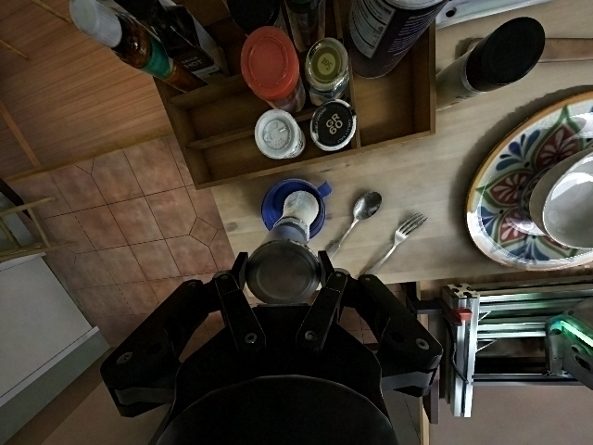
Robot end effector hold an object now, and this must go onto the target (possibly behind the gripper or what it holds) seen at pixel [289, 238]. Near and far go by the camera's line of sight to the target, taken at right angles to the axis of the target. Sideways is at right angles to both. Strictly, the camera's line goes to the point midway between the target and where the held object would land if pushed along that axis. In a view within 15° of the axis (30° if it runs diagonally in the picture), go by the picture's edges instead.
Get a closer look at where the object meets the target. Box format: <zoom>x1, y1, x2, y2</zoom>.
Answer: <zoom>240, 190, 350, 300</zoom>
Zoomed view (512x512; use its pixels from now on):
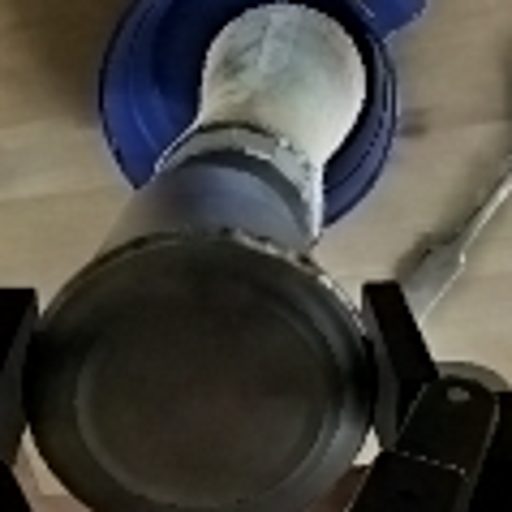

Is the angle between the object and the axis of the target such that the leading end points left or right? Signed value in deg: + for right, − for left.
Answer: -9

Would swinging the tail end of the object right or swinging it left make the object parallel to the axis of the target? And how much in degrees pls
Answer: 9 deg left

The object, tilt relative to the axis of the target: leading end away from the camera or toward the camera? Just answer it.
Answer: away

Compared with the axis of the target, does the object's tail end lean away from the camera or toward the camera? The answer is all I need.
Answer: toward

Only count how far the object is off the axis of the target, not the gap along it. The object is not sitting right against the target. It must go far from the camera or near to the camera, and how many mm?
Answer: Near to the camera, by 6.7 mm.

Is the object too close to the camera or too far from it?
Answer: Too far
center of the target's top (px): (228, 224)
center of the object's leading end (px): (205, 256)
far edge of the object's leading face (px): (174, 337)
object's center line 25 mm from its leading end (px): (204, 303)
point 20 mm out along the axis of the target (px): (214, 259)
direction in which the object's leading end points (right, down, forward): [-0.05, -0.30, 0.95]
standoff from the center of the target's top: 7.6 mm
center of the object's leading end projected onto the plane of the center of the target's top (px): (211, 243)
